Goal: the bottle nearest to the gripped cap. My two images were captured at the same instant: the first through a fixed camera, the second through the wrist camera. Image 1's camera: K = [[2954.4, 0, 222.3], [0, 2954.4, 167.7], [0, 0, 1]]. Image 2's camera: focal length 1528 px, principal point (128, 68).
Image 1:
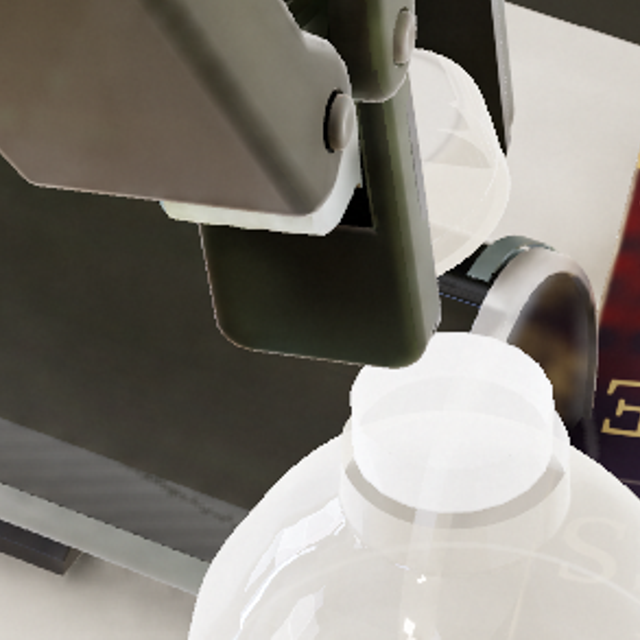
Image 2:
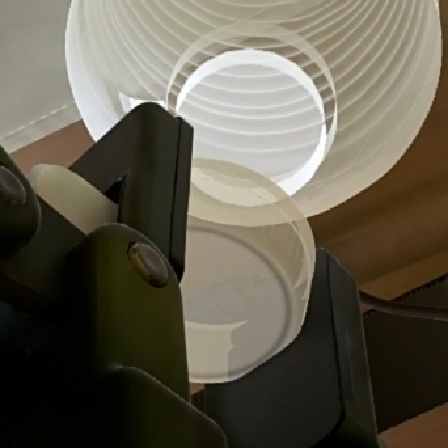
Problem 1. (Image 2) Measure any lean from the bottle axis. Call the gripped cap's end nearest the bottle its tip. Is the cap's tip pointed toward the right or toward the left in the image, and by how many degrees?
Toward the right, 4.7°

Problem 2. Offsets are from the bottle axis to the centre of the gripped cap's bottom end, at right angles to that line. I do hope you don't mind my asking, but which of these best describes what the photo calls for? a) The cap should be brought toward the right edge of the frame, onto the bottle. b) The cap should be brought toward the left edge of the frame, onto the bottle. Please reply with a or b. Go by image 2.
a

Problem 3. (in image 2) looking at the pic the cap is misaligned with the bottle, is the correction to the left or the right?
to the right

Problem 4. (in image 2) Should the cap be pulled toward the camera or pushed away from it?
pulled

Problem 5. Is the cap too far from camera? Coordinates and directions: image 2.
Yes

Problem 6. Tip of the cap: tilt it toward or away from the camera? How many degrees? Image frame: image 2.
Away, 12.1°

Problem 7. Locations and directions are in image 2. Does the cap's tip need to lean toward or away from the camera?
It needs to lean away from the camera.
